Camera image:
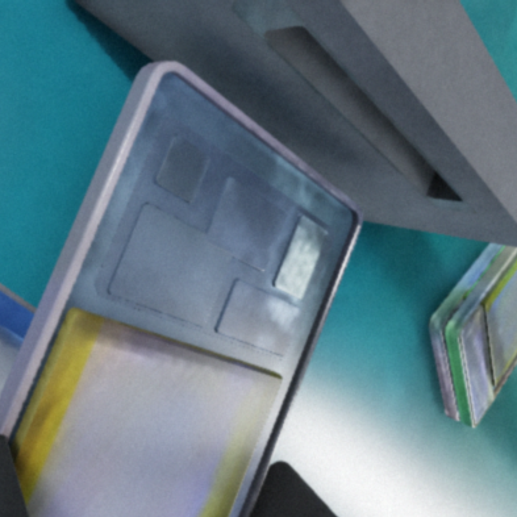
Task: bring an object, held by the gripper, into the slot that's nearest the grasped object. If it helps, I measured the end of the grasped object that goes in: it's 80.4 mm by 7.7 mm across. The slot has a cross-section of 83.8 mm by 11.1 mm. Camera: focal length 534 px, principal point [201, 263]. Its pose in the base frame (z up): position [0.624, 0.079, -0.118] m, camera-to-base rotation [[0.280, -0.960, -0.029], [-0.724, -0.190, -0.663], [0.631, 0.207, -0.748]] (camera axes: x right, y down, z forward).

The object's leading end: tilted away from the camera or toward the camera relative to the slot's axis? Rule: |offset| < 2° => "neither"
neither
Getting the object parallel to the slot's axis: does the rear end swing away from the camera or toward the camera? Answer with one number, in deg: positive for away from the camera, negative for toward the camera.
1
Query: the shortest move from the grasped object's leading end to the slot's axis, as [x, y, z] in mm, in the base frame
[-2.0, -15.7, 15.4]
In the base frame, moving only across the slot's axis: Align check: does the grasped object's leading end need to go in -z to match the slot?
no
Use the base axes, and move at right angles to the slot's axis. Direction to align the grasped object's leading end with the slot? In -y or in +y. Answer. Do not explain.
-y
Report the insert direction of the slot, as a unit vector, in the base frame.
[0.99, -0.13, 0.00]
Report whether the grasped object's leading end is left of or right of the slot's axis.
left
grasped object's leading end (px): [276, 146]
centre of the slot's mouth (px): [380, 132]
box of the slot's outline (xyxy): [259, 25, 464, 202]
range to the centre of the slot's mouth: 14.0 cm
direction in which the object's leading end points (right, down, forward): [0.38, -0.92, 0.07]
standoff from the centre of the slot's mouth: 12.3 mm
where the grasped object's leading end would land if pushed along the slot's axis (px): [295, 100]
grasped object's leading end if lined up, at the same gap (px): [362, 179]
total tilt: 1°
